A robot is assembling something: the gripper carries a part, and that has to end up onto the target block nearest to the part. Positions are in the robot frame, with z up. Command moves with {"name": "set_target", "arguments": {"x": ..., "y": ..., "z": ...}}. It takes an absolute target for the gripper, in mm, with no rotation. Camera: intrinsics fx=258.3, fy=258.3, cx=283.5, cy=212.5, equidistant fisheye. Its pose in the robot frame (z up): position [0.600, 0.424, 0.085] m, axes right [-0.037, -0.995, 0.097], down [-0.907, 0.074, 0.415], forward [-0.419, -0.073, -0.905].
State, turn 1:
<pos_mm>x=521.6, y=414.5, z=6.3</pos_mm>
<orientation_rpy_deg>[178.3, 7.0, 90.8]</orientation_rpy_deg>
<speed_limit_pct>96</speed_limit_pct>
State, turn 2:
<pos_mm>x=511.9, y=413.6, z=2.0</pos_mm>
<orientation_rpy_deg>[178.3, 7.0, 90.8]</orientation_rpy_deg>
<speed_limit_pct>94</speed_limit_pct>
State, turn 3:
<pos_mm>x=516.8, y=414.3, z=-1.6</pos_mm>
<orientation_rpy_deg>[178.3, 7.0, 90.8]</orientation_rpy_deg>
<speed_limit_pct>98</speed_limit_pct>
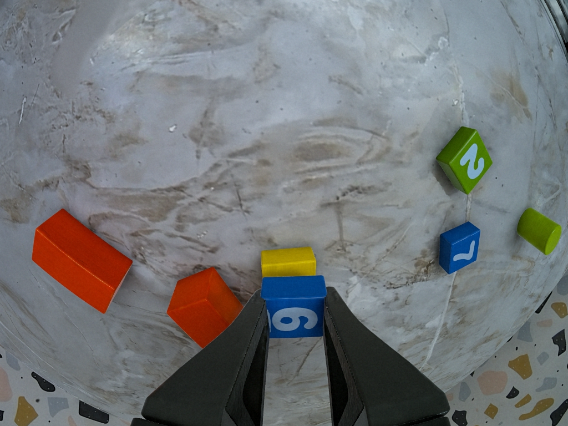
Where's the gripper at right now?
x=516.8, y=414.3, z=-1.6
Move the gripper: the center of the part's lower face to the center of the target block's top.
{"name": "set_target", "arguments": {"x": 510.8, "y": 414.3, "z": -18.1}}
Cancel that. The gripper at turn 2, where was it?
x=511.9, y=413.6, z=2.0
